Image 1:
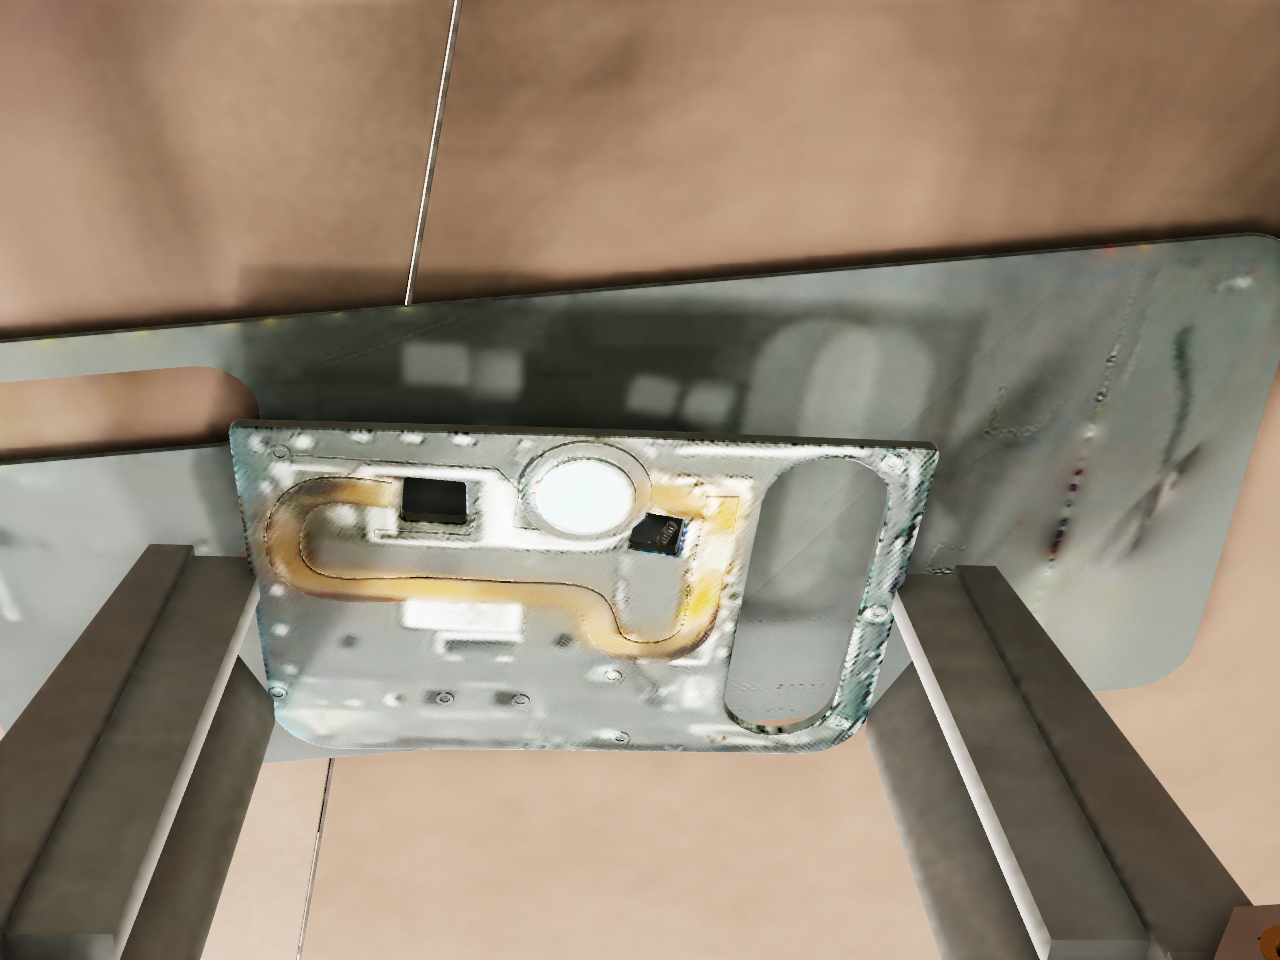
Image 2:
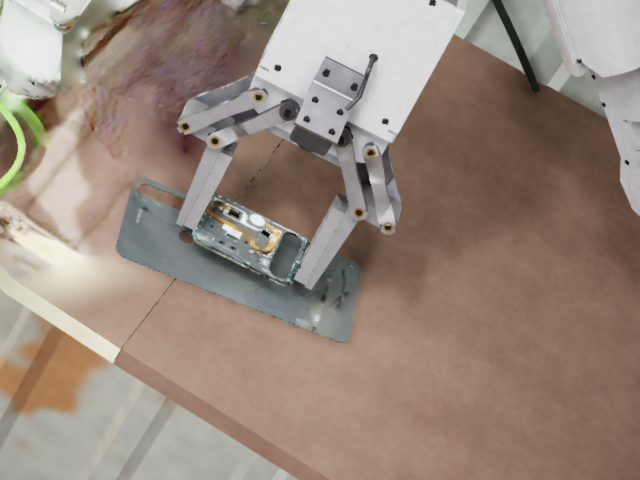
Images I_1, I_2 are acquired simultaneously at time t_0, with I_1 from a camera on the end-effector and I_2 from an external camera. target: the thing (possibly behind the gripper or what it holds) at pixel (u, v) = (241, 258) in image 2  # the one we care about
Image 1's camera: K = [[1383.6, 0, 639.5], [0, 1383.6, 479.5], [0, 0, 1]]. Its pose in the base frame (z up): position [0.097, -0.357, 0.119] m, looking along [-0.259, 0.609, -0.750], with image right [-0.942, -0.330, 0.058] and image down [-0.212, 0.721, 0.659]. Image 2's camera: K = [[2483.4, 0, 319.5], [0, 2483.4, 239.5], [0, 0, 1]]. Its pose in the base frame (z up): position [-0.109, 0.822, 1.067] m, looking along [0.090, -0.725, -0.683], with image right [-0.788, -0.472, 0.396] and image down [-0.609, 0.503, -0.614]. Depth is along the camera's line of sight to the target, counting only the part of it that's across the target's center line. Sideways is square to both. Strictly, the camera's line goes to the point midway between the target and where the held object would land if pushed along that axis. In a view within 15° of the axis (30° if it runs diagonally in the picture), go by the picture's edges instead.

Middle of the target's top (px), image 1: (584,546)
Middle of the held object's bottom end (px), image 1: (581,600)
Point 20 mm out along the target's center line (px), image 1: (589,677)
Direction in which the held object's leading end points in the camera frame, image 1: [-0.04, -0.64, 0.77]
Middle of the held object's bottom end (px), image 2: (249,240)
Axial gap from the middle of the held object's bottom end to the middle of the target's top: 12.9 mm
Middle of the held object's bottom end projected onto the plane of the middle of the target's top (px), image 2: (241,253)
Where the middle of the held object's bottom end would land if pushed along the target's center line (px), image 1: (578,519)
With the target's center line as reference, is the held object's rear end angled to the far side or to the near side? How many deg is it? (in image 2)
1 deg to the far side
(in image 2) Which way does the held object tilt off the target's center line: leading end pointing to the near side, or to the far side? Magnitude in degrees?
1 deg to the near side
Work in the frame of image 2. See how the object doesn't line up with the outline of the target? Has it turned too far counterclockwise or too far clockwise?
clockwise
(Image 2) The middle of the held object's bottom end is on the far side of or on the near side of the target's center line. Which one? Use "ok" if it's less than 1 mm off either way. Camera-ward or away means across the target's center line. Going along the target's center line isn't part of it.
Far side
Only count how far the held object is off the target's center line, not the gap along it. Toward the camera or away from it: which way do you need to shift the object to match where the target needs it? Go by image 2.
Toward
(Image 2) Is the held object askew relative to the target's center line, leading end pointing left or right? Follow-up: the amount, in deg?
1 deg right
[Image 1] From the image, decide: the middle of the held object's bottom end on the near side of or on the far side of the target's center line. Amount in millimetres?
4.4 mm to the near side
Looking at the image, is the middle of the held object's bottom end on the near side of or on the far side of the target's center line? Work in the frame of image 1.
Near side
